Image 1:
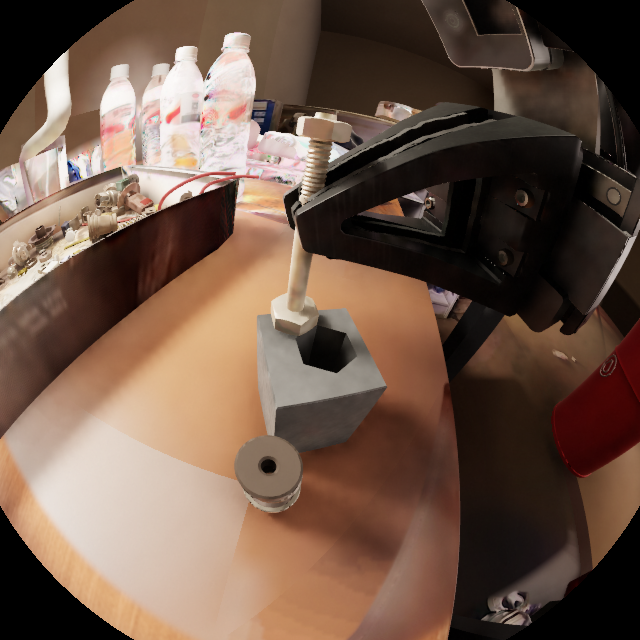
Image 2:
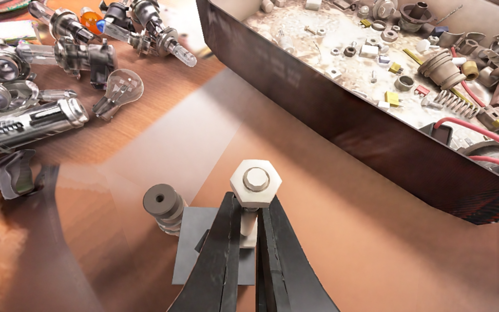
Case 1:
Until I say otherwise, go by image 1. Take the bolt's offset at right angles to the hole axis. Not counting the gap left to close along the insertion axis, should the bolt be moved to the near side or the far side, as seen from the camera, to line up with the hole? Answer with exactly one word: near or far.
near
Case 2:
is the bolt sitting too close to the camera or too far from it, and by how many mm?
too far from the camera, 9.1 mm
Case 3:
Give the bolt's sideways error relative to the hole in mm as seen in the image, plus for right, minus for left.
-13.0 mm
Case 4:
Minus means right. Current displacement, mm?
13.0 mm
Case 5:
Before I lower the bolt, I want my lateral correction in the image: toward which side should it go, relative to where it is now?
The right.
